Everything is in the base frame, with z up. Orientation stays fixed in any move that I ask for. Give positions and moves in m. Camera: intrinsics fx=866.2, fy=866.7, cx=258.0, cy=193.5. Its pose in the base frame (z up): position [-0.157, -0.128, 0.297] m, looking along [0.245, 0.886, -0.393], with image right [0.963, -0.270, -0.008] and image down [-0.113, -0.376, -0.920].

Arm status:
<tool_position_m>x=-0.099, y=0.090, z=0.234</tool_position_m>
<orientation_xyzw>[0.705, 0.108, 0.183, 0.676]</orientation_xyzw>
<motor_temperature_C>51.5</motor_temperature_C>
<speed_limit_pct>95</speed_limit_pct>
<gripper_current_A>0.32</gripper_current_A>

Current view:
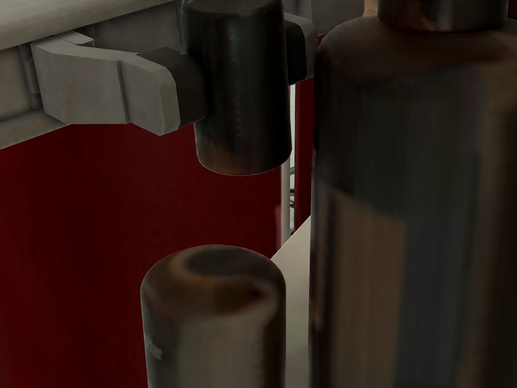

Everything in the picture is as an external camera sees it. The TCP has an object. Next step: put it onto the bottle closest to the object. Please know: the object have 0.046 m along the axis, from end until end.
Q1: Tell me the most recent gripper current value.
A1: 0.32 A
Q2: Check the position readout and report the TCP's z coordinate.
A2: 0.234
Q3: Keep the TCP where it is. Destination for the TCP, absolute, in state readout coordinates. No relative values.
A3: x=-0.099, y=0.090, z=0.234
